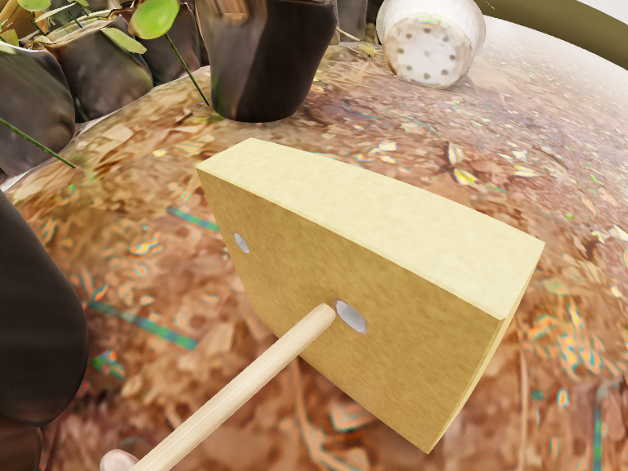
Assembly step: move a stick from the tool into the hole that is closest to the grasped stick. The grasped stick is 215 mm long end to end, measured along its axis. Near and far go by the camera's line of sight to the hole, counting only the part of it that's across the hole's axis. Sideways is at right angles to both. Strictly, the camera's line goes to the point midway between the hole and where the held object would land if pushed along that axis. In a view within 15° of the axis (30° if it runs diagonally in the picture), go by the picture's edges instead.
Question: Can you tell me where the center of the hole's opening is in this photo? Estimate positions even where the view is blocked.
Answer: (350, 316)
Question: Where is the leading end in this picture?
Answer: (329, 310)
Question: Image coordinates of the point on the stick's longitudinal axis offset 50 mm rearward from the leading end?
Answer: (168, 453)
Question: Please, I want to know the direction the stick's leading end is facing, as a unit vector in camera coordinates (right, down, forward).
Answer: [0.67, -0.59, 0.45]
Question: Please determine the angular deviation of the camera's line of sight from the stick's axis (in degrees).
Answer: 67°
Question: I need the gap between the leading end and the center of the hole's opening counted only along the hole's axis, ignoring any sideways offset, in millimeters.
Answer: 3.8 mm
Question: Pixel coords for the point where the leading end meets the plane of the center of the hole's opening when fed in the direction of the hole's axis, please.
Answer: (339, 300)
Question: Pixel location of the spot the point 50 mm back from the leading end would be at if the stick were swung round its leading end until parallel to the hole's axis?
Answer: (167, 451)
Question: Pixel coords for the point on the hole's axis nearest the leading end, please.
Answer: (339, 326)
